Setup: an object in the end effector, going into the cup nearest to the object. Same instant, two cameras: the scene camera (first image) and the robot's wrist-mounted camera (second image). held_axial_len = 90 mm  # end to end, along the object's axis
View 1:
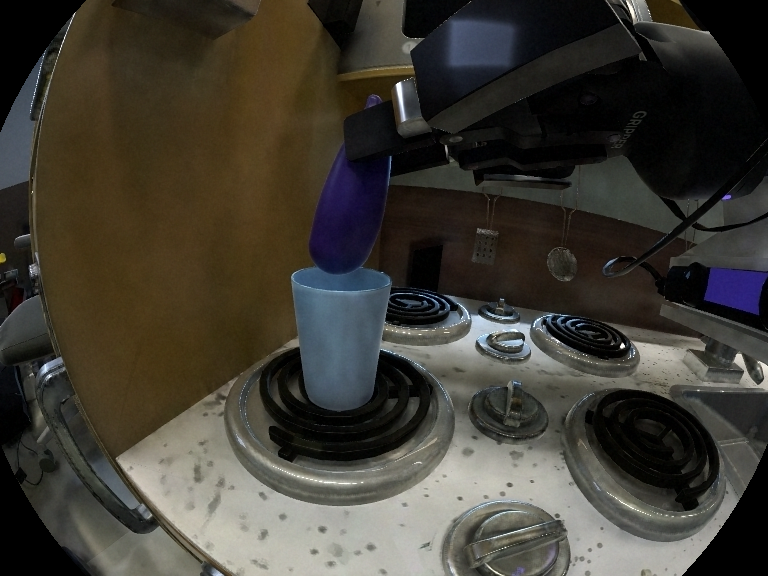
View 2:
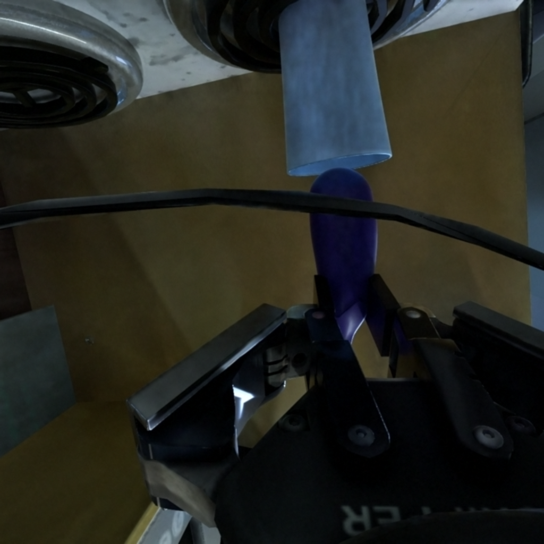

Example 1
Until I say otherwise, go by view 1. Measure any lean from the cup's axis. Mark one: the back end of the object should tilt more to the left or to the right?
left

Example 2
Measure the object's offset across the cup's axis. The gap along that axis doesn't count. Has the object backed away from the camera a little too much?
Yes

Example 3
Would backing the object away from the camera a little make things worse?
Yes

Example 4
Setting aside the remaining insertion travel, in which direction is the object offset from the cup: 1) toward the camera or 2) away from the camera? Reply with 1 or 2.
2

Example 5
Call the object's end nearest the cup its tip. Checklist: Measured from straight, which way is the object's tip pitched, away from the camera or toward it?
The tip is pitched 4.1° away from the camera.

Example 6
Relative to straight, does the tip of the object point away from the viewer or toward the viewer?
away

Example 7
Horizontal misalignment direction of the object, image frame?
left

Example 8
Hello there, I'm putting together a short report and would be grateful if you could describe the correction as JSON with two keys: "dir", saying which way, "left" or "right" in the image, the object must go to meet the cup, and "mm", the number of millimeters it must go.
{"dir": "right", "mm": 4.8}
